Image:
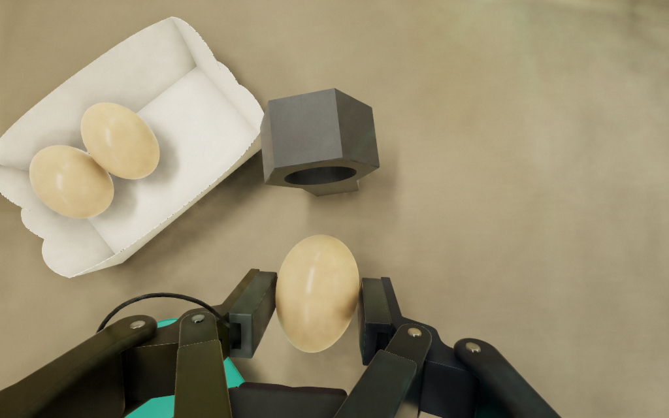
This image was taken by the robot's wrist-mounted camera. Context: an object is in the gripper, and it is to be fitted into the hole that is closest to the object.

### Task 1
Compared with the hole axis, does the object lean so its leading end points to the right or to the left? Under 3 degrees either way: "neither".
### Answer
right

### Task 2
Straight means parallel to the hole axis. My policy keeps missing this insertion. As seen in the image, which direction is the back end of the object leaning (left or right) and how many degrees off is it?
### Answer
Left, 15 degrees

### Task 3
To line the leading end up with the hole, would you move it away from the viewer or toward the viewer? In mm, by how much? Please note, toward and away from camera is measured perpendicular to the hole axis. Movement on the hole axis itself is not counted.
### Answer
Hard to tell from this view: probably between 11 mm away and 22 mm away. I'd look again from closer, or from another side.

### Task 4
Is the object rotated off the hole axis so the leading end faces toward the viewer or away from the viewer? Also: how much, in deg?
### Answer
toward, 9 degrees

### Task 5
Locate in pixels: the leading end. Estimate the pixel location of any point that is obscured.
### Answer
[326, 235]

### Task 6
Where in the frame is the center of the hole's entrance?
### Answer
[320, 176]

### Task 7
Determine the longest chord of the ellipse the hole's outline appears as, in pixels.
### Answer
73 px

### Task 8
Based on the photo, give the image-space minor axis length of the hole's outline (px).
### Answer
17 px

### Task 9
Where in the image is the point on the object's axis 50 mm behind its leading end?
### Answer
[311, 330]

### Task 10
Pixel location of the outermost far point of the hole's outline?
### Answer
[321, 184]

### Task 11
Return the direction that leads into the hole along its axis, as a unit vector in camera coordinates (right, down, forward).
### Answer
[-0.11, -0.99, 0.12]

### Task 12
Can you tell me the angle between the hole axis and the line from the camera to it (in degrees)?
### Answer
77 degrees

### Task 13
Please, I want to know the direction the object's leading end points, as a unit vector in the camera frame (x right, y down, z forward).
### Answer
[0.15, -0.99, -0.02]

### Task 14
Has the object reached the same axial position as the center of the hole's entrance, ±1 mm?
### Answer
no

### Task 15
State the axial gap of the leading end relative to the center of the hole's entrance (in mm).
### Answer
34 mm

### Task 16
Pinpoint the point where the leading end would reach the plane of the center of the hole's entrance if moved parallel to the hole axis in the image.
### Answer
[319, 170]

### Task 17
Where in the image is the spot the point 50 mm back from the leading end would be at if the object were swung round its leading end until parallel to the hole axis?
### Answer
[336, 336]

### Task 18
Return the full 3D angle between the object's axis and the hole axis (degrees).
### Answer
17 degrees
